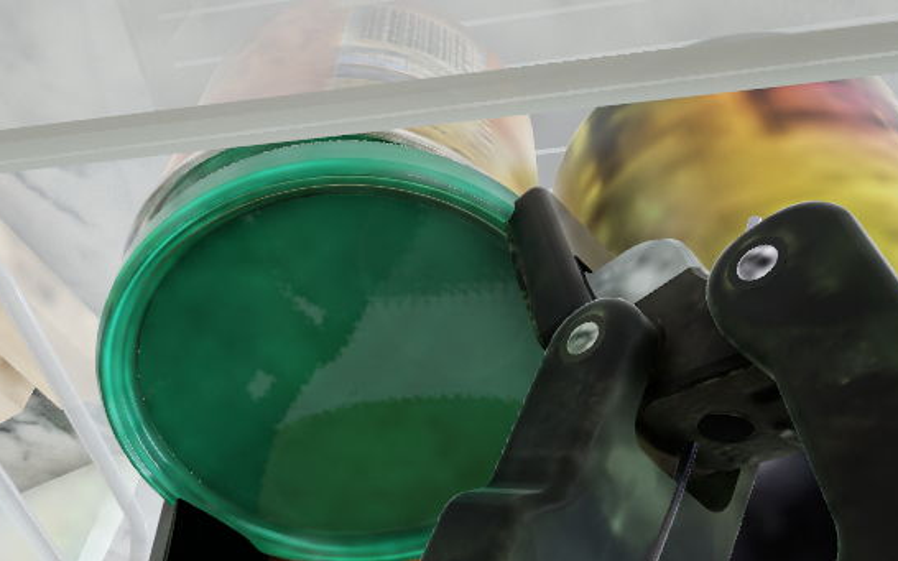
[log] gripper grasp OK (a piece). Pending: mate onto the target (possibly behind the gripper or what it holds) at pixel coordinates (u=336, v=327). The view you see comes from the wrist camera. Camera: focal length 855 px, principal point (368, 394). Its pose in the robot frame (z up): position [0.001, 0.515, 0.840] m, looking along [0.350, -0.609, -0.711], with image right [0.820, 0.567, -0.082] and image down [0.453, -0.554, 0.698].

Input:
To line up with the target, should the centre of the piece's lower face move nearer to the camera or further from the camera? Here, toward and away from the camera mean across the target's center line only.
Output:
Further

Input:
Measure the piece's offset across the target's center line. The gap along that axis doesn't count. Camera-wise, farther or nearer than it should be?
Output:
Nearer

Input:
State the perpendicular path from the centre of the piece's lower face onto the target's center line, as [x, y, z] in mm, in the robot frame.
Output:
[-1.3, -6.4, 0.0]

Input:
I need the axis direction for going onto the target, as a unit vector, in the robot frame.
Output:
[0.00, 0.00, -1.00]

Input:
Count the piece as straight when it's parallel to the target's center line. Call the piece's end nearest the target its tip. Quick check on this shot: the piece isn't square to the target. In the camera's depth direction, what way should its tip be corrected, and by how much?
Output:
Toward the camera, 7°

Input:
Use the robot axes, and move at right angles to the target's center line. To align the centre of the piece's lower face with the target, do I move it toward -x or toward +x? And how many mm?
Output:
-x, 1.3 mm

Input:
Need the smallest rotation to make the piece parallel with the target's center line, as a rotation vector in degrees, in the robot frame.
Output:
[8, -1, 0]

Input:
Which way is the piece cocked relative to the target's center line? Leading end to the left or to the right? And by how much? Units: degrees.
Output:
Left, 4 degrees

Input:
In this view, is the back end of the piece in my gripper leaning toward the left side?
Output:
No
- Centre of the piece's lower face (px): (351, 376)
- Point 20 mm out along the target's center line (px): (324, 399)
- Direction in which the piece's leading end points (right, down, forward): [-0.01, -0.62, 0.79]
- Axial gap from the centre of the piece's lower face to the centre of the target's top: 18.4 mm
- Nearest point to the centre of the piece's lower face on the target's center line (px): (325, 392)
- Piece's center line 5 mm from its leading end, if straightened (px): (348, 395)
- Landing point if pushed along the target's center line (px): (360, 311)
